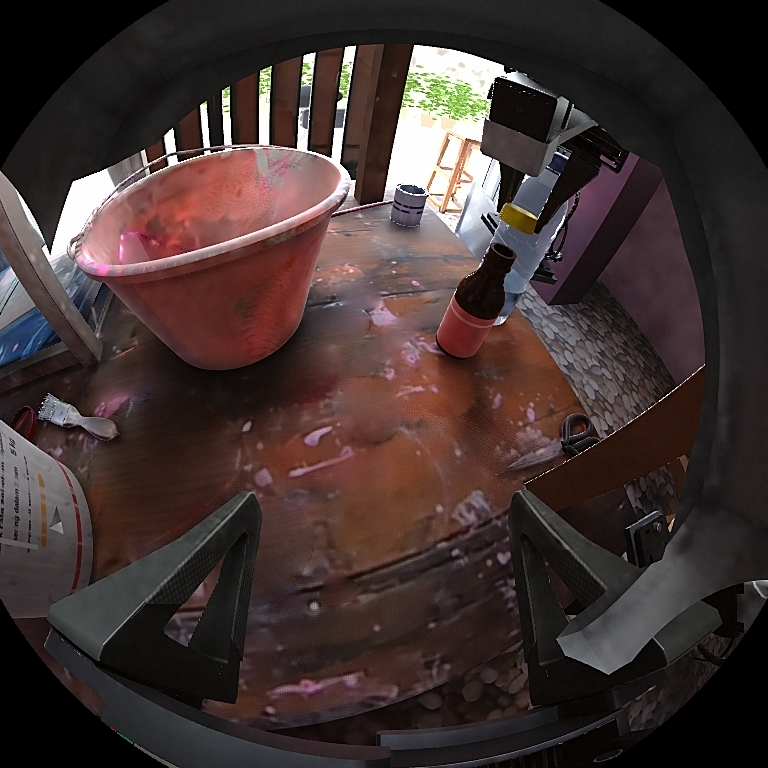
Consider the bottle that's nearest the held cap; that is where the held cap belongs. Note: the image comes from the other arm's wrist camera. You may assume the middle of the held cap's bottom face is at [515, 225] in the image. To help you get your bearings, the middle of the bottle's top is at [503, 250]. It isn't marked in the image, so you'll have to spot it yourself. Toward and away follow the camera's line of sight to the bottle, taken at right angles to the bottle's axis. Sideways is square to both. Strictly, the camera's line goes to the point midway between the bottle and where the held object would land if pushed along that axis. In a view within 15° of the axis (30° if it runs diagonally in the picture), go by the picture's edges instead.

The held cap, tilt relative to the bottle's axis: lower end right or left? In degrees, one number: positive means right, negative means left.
-1

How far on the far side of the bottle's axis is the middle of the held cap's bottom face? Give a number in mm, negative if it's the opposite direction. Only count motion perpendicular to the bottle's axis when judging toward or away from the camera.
-2.1

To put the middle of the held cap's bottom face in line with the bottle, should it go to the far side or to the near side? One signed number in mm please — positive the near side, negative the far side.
-2.1

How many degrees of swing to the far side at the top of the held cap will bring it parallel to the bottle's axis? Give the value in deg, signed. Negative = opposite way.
-10

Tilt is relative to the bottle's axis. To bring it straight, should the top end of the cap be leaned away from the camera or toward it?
Lean it 10 degrees toward the camera.
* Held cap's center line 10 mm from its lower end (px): [520, 215]
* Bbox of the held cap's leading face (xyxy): [498, 215, 532, 235]
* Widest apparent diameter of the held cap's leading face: 39 px
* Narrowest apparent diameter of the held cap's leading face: 6 px
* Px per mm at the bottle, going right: 1.2
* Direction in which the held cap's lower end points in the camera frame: [-0.26, 0.63, 0.73]
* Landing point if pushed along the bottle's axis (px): [503, 251]
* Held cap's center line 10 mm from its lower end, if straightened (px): [520, 215]
